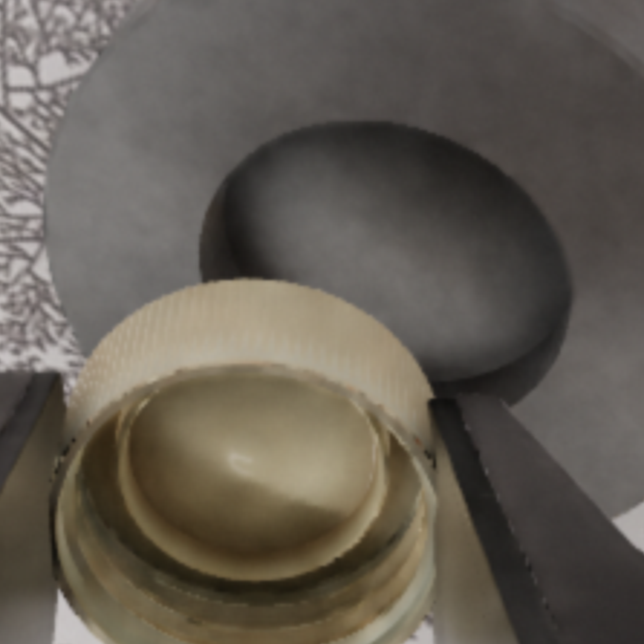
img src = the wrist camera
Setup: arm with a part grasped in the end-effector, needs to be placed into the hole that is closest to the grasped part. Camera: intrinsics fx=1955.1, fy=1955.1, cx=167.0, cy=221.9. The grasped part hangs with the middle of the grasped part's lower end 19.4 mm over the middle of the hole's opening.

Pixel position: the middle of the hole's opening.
[379, 284]
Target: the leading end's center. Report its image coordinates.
[252, 441]
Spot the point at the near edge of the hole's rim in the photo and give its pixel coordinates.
[441, 135]
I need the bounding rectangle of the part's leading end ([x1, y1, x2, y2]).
[65, 276, 440, 592]
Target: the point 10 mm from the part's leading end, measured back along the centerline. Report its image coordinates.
[248, 513]
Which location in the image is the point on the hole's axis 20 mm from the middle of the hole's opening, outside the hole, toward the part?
[326, 426]
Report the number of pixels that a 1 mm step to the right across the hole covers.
11.6
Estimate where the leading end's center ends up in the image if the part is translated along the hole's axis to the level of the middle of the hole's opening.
[310, 305]
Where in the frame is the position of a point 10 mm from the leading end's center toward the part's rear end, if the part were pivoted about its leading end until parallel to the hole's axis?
[218, 522]
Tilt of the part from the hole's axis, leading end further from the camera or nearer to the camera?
Further
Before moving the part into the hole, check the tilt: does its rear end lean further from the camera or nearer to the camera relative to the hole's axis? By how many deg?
Nearer, 11 degrees
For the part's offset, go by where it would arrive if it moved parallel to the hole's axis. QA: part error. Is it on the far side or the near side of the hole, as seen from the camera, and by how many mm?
Far side, 4.9 mm
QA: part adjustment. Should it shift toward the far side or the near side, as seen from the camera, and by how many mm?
Near side, 4.9 mm
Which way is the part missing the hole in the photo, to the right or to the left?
It's missing it to the left.
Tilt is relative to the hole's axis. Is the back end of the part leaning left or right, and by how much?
Right, 11°
